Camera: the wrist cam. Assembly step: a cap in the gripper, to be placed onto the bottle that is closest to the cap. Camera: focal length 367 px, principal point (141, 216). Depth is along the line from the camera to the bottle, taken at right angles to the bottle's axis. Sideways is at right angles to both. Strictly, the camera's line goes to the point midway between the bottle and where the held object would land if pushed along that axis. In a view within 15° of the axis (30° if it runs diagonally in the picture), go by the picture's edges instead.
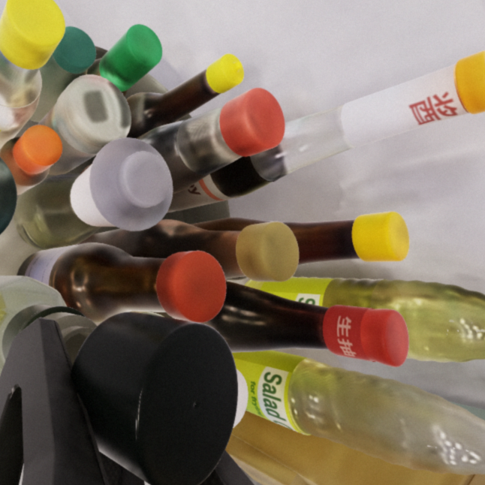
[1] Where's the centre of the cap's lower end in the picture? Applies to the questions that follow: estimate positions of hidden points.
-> (123, 377)
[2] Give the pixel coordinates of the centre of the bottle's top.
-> (83, 360)
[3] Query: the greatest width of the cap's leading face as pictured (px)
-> 141 px
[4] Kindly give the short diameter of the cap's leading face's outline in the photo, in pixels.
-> 96 px
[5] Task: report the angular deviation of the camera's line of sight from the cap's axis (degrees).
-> 43 degrees
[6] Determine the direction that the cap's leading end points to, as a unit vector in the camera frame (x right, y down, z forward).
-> [-0.67, 0.08, 0.73]
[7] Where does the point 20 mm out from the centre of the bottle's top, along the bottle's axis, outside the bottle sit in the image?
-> (115, 376)
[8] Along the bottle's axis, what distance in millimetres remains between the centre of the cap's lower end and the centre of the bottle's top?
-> 26.2 mm
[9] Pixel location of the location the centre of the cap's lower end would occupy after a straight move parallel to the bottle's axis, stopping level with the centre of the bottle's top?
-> (78, 356)
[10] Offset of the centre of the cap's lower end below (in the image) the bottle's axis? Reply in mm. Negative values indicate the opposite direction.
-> -0.6
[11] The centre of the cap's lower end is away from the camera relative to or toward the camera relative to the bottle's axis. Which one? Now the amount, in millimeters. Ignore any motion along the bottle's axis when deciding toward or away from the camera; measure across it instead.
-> Toward, 1.8 mm
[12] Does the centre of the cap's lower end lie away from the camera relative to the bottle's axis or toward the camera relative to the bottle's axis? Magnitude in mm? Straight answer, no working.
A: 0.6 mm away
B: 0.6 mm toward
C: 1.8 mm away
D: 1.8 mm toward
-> D
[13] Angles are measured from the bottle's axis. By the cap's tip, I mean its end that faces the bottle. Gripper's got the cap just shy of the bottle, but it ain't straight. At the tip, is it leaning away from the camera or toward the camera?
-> Toward
